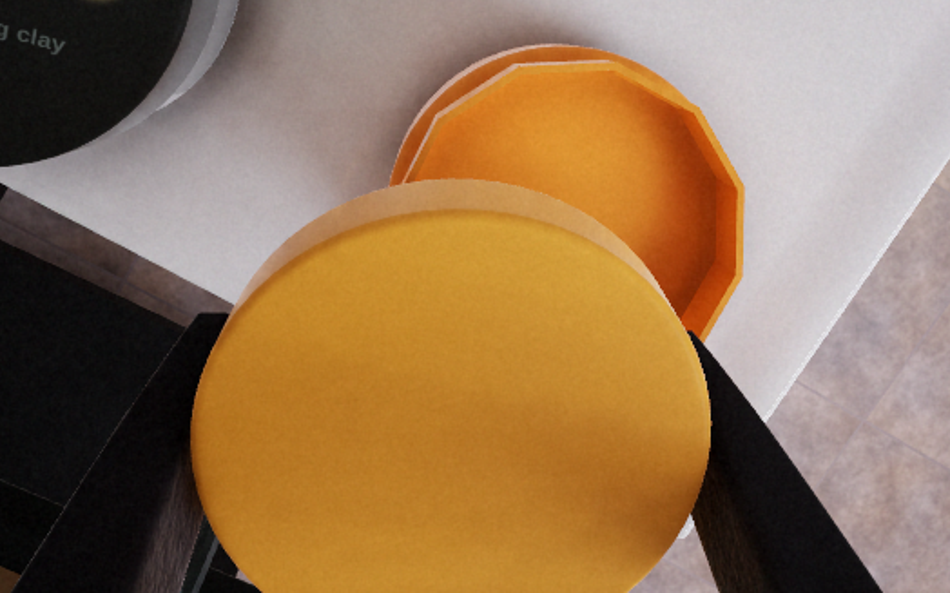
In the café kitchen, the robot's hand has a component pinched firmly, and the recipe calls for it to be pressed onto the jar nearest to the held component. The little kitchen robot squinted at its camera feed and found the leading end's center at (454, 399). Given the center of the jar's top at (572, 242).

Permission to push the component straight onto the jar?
Not yet. Tilt the component's back end 7° toward the viewer, pivoting on its leading end. Shift the component 26.3 mm to the right and 12.8 mm toward the viewer. Then guide it straight on.
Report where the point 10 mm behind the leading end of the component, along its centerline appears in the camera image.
(456, 434)
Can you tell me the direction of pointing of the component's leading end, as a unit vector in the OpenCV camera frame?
[-0.08, -0.34, 0.94]
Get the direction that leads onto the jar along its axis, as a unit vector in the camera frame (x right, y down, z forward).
[-0.07, -0.23, 0.97]
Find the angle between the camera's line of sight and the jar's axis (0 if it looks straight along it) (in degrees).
16
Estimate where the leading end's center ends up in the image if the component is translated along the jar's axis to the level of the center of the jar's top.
(452, 341)
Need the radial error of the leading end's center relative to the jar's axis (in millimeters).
29.3
